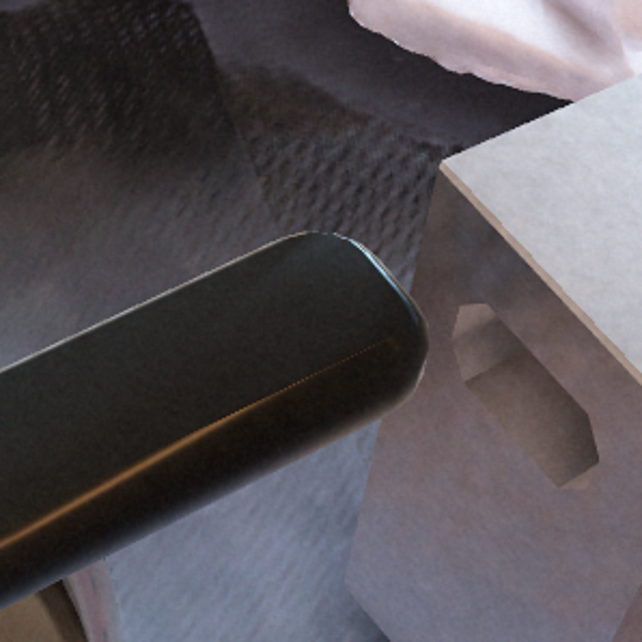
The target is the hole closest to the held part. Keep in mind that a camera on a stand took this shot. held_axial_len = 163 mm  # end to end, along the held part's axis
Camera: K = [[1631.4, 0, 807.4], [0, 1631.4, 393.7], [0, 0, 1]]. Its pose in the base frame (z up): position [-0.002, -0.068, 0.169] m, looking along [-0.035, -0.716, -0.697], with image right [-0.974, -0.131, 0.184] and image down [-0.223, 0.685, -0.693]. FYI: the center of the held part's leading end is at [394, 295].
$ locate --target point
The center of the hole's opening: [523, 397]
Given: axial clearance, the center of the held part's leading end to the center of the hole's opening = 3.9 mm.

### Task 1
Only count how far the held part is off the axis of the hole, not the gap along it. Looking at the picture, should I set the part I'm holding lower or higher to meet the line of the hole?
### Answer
lower

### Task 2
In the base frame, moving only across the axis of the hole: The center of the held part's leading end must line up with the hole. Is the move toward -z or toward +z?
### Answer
-z

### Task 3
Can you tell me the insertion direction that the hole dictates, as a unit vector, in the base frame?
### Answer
[-0.57, -0.82, 0.00]

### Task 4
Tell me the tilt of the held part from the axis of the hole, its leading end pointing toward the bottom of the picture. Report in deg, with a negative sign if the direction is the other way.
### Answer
0

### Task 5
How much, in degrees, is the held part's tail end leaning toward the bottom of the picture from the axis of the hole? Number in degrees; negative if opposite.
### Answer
0

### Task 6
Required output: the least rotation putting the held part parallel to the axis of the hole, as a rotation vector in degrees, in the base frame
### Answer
[1, -1, 1]

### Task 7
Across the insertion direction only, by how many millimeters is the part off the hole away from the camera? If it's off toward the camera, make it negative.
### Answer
+4 mm

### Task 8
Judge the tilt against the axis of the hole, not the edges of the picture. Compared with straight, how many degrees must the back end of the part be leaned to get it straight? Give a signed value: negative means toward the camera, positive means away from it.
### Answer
-2°

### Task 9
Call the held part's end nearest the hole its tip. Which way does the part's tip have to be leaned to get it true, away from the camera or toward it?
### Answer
Away

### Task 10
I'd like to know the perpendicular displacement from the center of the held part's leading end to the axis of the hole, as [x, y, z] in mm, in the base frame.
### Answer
[-10.8, 7.5, -4.7]

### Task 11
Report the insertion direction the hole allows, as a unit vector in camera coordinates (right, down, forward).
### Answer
[0.66, -0.44, 0.61]

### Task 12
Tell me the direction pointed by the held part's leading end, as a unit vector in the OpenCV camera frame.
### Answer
[0.68, -0.44, 0.59]

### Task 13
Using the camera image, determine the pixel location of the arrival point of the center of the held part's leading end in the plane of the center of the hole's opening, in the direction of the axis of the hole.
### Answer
[430, 277]
